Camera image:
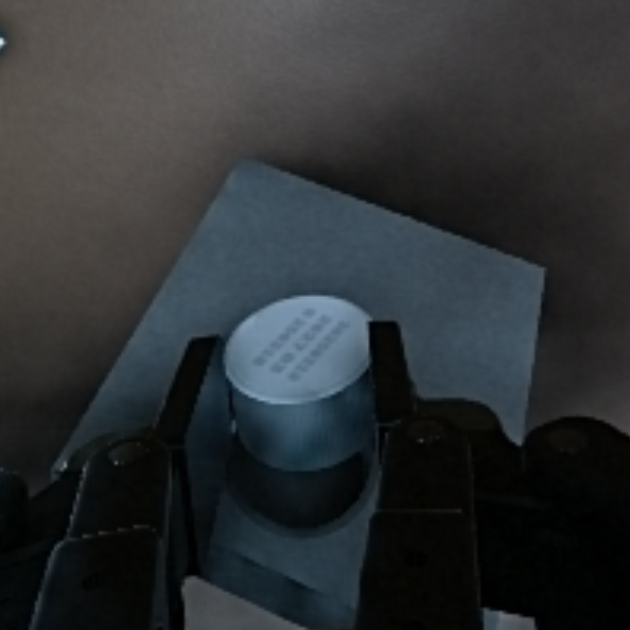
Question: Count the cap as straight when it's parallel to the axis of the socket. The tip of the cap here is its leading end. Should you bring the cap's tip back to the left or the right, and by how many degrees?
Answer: The left, 20°
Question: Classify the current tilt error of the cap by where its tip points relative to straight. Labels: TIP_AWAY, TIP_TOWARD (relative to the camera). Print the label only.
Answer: TIP_TOWARD
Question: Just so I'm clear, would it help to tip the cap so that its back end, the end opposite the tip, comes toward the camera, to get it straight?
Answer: Yes
